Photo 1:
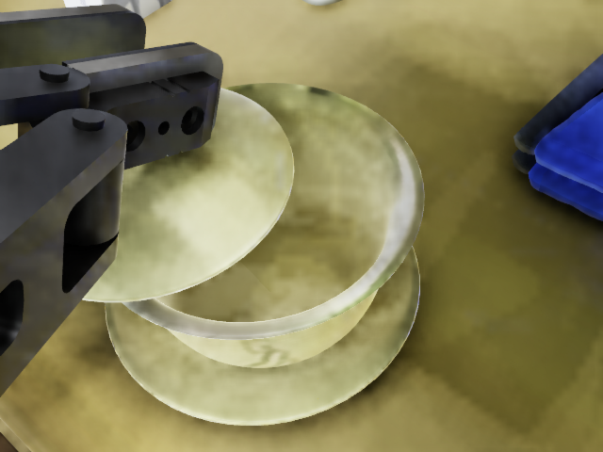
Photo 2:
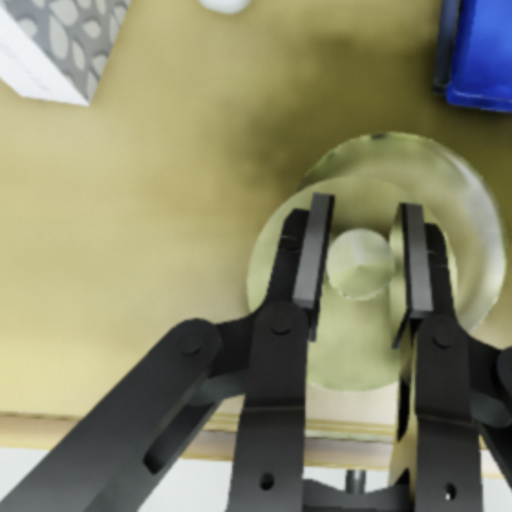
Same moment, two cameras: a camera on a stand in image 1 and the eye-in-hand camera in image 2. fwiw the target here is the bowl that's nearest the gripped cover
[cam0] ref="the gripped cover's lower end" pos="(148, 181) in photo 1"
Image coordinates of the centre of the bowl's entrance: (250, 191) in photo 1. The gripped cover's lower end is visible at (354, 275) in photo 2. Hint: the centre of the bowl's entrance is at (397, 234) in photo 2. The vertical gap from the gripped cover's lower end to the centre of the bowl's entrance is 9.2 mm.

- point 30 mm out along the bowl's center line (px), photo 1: (235, 104)
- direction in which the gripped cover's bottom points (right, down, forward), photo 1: [0.10, 0.65, 0.75]
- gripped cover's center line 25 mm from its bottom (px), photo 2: (359, 264)
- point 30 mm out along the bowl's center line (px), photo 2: (414, 214)
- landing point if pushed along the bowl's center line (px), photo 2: (352, 278)
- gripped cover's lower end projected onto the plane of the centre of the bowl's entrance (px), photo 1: (155, 205)
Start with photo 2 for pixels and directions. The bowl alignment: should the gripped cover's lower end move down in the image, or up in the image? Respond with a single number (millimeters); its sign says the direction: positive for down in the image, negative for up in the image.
-17.6
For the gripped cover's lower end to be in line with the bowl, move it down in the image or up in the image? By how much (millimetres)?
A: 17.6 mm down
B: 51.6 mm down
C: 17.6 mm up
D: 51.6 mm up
C
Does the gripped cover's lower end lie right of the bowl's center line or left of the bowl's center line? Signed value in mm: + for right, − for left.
-17.8
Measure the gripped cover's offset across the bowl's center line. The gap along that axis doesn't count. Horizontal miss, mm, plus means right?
-17.8 mm
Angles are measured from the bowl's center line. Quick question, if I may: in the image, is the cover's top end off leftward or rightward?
It is off 2° leftward.
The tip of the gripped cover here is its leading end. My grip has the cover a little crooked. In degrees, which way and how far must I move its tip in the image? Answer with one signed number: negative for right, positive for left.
2°
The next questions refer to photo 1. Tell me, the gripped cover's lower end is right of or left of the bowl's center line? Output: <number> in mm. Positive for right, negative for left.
-24.8
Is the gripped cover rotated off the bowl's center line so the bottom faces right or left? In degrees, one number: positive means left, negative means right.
-2
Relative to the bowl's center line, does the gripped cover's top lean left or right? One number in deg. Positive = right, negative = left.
-2
